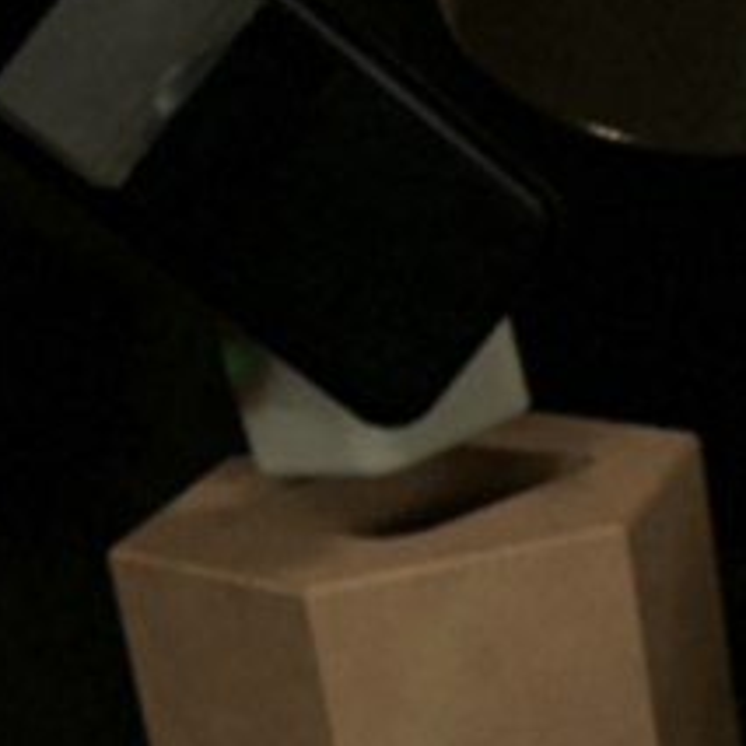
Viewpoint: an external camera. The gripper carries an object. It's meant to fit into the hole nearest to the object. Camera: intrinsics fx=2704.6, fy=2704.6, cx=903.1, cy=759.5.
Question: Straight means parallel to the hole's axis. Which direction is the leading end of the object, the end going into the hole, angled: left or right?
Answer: right

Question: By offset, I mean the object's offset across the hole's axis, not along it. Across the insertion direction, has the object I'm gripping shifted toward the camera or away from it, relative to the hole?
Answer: It has shifted away from the camera.

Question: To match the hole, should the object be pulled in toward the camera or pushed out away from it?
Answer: Pulled in

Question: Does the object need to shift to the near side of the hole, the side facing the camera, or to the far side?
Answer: near
